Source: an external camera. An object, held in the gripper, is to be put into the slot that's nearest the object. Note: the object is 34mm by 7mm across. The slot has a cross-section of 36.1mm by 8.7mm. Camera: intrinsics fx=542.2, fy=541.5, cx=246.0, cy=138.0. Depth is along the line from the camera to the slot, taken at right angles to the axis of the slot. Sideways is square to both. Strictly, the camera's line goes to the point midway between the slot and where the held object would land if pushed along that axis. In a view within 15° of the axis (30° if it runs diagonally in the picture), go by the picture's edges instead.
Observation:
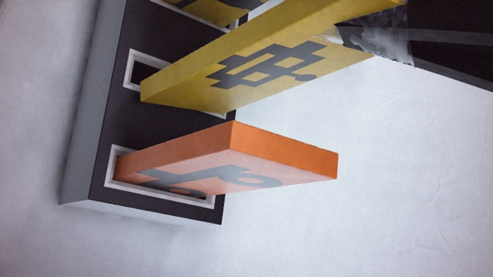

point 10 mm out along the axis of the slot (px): (194, 78)
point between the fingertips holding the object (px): (346, 17)
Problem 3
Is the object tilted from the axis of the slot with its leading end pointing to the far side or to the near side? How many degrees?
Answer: near side, 5 degrees
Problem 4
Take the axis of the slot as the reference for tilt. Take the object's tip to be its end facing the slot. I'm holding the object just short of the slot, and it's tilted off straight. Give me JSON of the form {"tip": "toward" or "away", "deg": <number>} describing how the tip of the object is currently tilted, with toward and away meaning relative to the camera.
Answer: {"tip": "toward", "deg": 5}
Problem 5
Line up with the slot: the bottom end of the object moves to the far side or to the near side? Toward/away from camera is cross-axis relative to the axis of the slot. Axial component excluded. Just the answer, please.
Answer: far side
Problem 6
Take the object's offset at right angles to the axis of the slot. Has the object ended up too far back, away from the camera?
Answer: No
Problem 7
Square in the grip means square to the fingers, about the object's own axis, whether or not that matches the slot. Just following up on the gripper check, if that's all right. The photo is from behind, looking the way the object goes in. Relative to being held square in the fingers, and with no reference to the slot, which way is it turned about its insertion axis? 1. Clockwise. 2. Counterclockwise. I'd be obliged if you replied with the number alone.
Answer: 2
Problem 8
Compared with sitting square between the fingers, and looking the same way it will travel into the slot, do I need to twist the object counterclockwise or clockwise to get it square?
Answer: clockwise
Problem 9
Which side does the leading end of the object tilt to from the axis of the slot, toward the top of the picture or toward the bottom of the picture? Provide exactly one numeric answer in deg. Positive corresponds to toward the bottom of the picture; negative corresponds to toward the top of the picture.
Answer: 0
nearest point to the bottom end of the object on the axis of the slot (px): (186, 82)
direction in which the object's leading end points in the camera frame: [-0.63, 0.19, 0.75]
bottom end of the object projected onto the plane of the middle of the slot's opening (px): (177, 101)
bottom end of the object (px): (183, 98)
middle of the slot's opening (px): (180, 85)
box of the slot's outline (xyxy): [128, 55, 225, 113]
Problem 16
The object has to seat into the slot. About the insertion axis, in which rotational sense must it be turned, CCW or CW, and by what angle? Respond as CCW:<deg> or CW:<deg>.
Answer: CW:9
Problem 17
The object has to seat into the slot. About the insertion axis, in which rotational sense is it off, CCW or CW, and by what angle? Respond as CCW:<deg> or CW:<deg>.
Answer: CCW:9
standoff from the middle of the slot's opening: 4.5 mm
